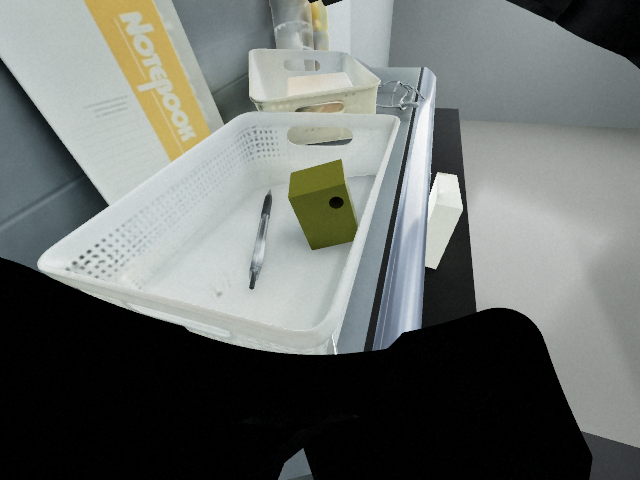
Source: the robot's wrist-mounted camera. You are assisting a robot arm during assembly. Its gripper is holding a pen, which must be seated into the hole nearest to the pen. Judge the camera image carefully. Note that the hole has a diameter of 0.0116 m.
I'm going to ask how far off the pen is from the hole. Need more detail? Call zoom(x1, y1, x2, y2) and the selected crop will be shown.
zoom(200, 150, 470, 420)
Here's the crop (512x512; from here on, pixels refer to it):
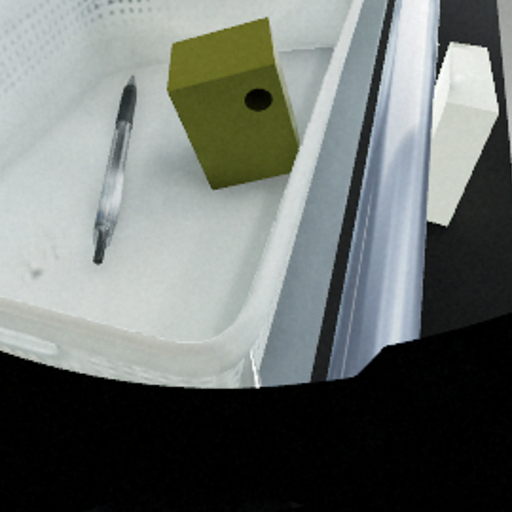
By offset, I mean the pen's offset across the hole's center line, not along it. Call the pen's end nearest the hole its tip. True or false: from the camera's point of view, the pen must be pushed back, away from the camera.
True
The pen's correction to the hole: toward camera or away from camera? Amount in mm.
Away from camera, 7 mm.
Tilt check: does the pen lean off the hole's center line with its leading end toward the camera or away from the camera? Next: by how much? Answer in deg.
Unclear from this view: probably between 6° toward and 25° away. A closer look or another angle would help.
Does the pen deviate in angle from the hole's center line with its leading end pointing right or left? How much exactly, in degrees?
Unclear from this view: probably between 24° left and 7° right. A closer look or another angle would help.
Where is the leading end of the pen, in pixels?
(248, 352)
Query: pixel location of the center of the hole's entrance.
(258, 100)
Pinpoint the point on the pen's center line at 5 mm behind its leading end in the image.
(249, 371)
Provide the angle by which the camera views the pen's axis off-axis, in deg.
63°
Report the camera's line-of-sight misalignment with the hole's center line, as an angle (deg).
36°
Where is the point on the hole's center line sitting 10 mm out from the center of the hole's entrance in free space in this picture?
(259, 114)
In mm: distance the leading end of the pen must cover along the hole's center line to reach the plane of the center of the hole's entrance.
116 mm
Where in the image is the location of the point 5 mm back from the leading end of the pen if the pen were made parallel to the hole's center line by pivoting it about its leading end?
(249, 371)
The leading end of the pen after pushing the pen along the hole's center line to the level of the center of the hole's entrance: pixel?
(235, 88)
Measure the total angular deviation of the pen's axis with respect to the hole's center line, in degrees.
0°
